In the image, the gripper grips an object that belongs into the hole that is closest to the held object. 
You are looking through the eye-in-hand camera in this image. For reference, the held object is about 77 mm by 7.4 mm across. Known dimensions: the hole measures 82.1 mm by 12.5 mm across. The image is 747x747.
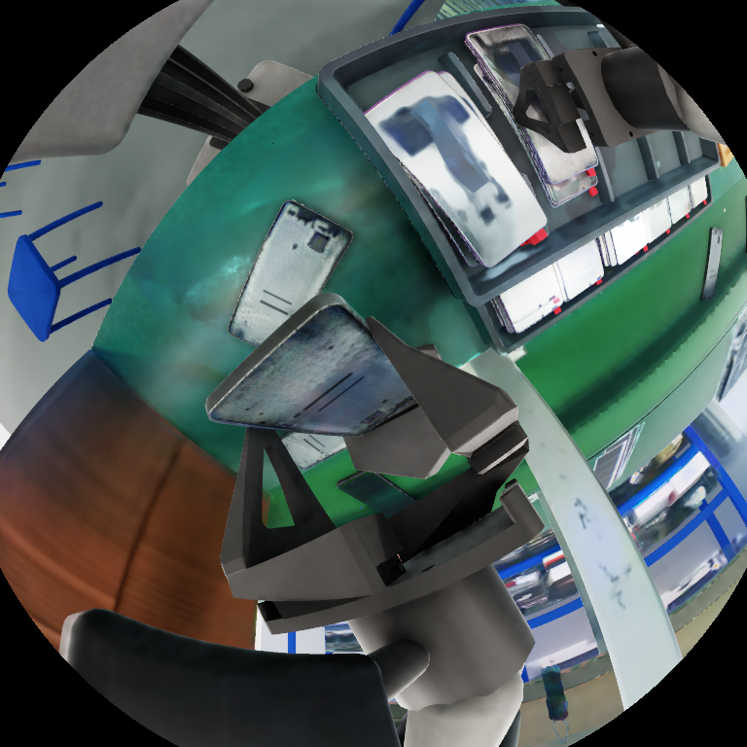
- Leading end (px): x=391, y=410
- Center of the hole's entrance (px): x=394, y=411
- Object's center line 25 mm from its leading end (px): x=381, y=406
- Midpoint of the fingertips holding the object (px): x=309, y=375
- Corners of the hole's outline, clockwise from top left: x=353, y=425, x=433, y=382, x=439, y=395, x=358, y=437
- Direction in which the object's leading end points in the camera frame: [0.37, 0.23, 0.90]
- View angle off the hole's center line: 20°
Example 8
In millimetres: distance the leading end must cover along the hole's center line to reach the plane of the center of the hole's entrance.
Unclear from this far: probably 0 to 14 mm. A closer look would help.
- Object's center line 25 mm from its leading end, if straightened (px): x=381, y=406
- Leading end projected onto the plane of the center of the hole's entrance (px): x=392, y=410
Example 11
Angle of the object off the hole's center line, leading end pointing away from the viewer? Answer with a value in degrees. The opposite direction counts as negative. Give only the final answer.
+1
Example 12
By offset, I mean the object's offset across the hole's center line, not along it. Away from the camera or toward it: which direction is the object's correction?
Toward the camera.
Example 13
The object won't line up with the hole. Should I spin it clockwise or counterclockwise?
Spin it 8° clockwise.
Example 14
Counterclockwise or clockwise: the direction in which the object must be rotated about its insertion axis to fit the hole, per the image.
clockwise
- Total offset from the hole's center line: 1.8 mm
